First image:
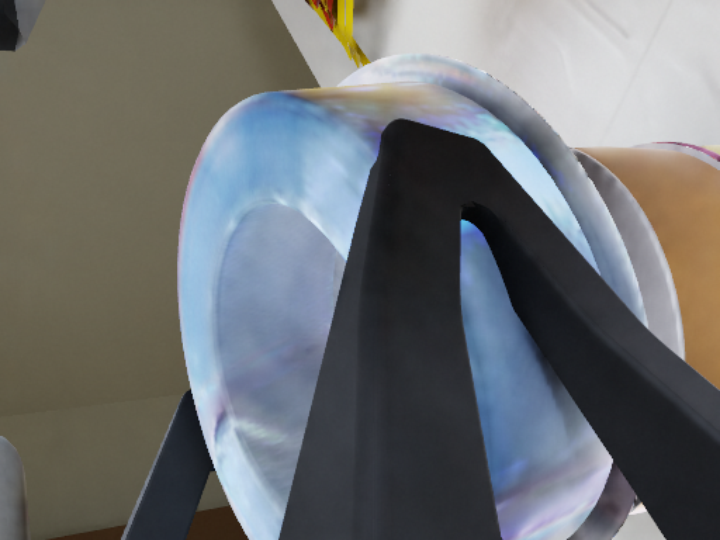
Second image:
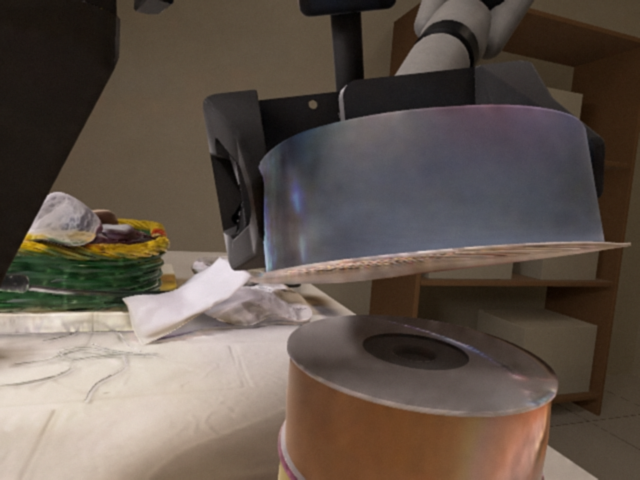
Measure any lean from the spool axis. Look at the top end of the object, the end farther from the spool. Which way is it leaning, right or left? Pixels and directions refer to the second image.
Left
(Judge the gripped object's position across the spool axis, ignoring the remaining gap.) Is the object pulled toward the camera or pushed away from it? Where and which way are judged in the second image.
pulled
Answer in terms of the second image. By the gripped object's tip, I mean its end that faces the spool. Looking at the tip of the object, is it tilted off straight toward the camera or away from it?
Toward
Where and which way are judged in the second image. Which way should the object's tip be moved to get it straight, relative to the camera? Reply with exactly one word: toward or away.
away
